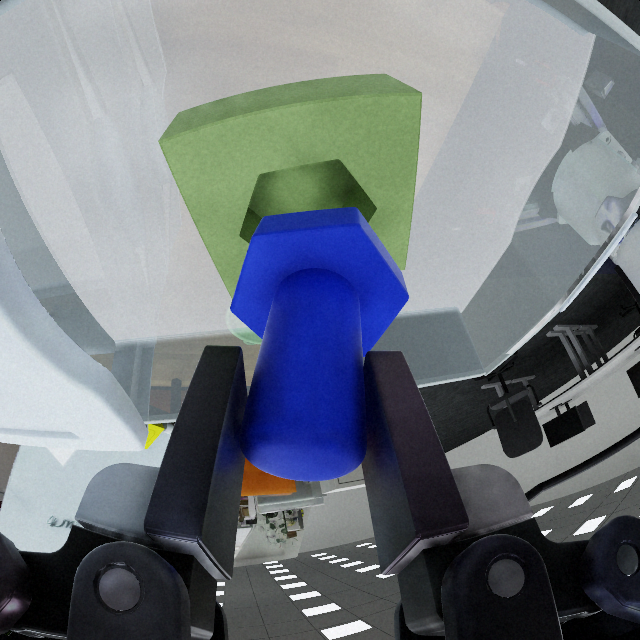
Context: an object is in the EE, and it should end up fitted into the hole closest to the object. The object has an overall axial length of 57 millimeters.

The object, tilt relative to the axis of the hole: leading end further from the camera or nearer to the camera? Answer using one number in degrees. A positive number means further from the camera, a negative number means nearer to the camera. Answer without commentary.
+16

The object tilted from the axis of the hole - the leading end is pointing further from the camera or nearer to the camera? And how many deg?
16 degrees further

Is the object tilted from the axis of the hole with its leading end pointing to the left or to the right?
right

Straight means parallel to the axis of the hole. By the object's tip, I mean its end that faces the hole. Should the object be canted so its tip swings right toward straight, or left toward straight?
Left

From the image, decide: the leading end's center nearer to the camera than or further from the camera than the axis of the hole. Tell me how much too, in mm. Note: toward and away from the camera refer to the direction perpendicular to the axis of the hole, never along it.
2.9 mm nearer

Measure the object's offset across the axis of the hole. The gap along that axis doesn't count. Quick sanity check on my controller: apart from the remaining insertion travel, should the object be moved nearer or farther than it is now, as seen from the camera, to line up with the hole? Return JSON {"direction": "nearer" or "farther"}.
{"direction": "farther"}
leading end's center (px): x=318, y=278
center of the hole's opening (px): x=308, y=220
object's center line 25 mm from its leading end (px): x=313, y=336
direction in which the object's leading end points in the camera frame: [0.05, -0.65, 0.76]
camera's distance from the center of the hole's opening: 11.9 cm
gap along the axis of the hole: 32.9 mm
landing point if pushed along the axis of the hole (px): x=303, y=215
